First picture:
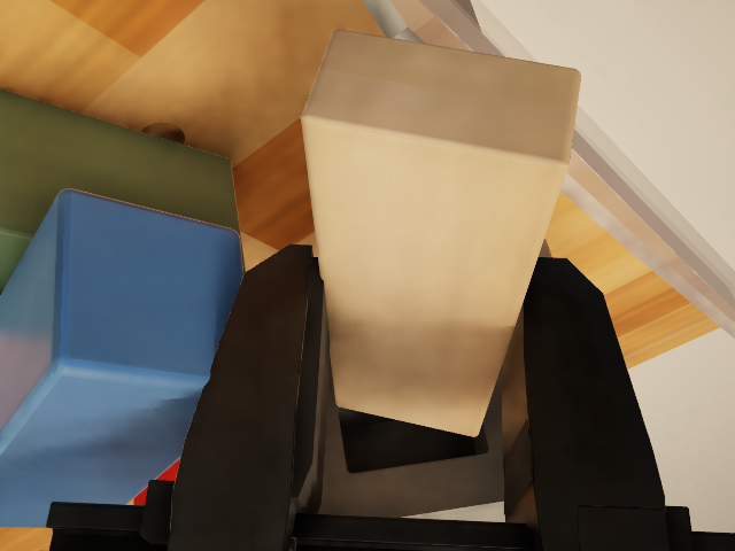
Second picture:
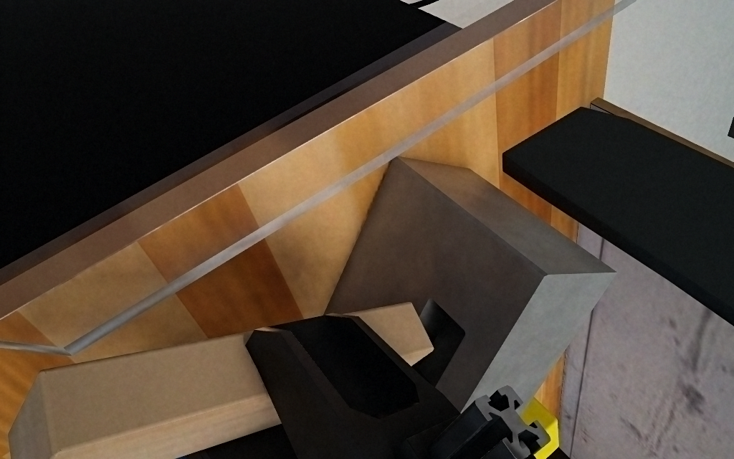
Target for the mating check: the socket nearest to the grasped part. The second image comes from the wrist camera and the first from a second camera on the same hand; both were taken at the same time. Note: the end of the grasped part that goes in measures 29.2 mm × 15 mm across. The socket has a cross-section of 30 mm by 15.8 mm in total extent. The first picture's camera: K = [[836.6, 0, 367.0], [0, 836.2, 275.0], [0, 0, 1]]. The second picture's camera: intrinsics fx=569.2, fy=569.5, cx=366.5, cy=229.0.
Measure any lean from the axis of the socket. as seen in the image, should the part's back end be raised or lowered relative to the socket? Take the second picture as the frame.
it should be raised.
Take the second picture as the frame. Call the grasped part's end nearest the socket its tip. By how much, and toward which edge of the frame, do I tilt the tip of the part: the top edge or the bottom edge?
2° toward the bottom edge
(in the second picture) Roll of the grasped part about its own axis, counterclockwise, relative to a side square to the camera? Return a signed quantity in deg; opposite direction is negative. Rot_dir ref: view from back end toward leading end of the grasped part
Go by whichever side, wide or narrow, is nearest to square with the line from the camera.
18
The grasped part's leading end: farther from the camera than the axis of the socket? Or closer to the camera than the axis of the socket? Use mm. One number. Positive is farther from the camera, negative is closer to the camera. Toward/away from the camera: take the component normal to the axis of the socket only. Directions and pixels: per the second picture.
2.5
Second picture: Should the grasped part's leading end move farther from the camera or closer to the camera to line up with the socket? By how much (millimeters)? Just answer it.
2.5 mm closer
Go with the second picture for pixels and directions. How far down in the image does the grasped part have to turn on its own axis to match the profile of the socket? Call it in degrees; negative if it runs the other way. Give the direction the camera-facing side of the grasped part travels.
-23
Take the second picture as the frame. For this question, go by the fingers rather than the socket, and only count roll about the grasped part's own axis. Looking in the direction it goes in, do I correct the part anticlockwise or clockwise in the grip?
anticlockwise
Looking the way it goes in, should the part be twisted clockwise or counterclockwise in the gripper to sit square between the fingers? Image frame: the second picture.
It should be twisted counterclockwise in the gripper.
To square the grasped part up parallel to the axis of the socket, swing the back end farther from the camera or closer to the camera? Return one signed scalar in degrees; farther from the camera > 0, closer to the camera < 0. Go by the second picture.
0
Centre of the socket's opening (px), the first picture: (412, 428)
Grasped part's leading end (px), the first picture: (412, 390)
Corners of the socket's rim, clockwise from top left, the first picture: (336, 403), (472, 384), (490, 452), (347, 474)
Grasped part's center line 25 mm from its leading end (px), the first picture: (419, 334)
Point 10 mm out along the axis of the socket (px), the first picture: (415, 408)
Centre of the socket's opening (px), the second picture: (424, 355)
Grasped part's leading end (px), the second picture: (392, 348)
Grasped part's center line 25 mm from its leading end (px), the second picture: (321, 363)
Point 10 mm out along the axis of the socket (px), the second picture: (400, 359)
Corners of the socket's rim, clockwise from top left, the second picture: (429, 296), (466, 332), (419, 413), (388, 374)
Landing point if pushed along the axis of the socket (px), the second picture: (416, 345)
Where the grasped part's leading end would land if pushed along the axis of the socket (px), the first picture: (409, 410)
